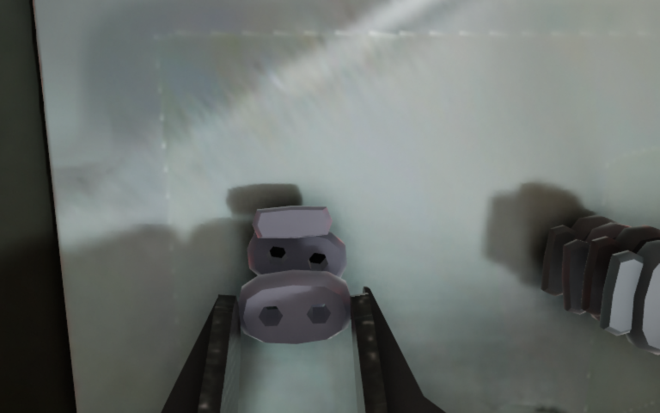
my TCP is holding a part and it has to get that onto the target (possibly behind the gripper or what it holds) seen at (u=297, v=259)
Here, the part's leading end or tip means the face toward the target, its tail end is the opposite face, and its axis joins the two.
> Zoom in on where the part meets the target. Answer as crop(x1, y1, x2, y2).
crop(190, 160, 390, 360)
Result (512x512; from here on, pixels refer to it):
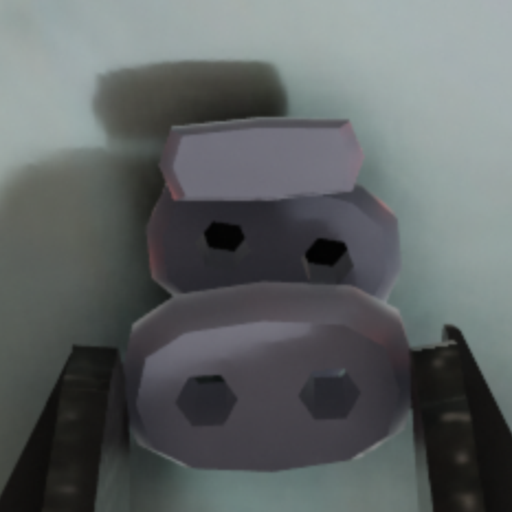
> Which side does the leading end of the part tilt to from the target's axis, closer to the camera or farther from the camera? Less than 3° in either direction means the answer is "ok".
Closer
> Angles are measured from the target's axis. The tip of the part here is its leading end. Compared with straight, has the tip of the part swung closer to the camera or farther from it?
closer
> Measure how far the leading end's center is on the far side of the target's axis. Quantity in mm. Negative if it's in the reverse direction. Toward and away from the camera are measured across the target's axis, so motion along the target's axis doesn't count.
+5
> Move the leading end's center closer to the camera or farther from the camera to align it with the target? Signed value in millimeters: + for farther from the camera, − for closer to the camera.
-5
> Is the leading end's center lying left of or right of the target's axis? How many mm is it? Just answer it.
Left, 1 mm
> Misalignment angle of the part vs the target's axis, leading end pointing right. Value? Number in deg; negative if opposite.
+1
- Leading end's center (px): (269, 356)
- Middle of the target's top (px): (275, 255)
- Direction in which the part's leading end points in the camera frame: [-0.04, -0.26, 0.96]
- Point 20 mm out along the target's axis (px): (277, 323)
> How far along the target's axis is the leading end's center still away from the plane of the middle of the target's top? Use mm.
Can't tell exactly from nearly end-on: roughly 7 to 20 mm. A side view would settle it.
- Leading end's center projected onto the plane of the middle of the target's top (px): (269, 316)
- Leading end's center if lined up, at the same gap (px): (276, 289)
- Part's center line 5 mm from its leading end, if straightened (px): (269, 377)
